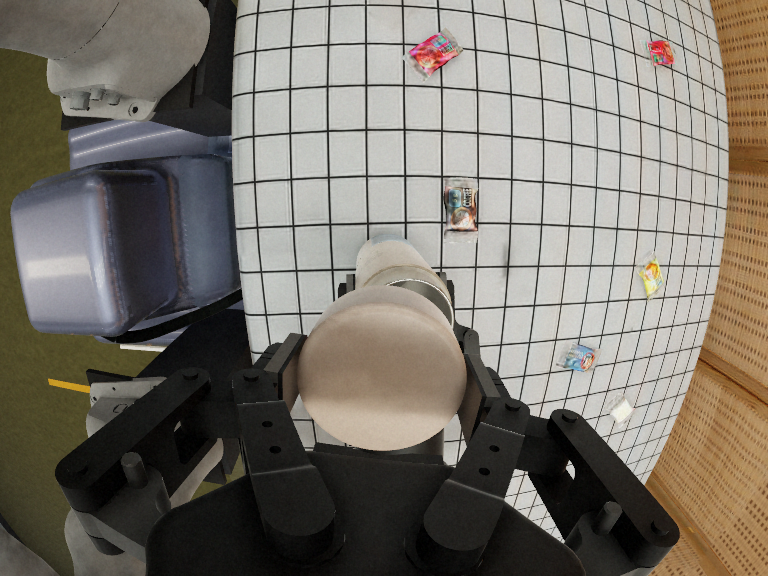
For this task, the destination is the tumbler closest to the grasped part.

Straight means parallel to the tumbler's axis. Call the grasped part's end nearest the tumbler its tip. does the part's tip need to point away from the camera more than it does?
no

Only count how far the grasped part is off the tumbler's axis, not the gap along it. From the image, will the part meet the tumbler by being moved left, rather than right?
No

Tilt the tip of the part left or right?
Left

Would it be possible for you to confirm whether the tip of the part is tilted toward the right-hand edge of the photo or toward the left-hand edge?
It is tilted toward the right-hand edge.

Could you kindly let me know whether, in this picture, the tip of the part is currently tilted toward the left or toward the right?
The tip is tilted toward the right.

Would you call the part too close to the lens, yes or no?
Yes

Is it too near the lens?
Yes
